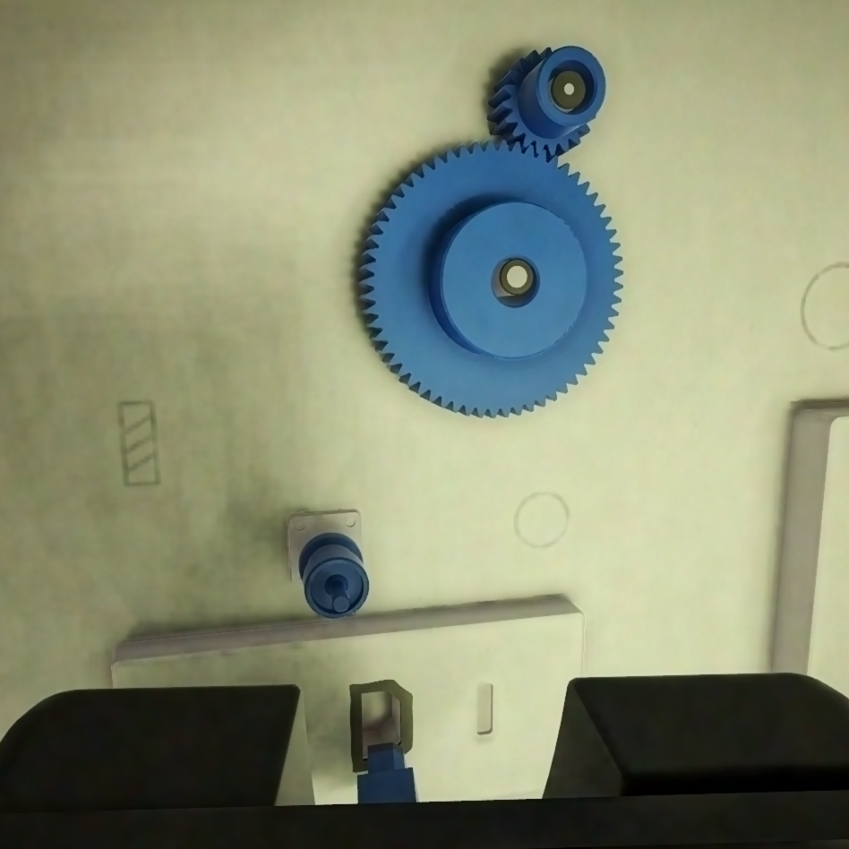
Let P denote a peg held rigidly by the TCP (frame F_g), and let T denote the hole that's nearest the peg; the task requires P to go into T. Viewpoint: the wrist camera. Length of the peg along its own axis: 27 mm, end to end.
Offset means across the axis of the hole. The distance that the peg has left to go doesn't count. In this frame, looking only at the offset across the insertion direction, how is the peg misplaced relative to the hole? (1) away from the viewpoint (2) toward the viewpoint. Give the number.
1
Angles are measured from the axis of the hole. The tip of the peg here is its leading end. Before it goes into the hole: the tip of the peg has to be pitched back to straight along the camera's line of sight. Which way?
Away from the lens
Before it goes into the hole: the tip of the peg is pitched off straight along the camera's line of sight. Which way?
Toward the lens
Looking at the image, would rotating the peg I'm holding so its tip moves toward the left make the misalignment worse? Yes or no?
No
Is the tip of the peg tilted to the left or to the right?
The tip is tilted to the right.
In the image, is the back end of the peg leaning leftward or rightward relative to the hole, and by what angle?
Leftward, 11°
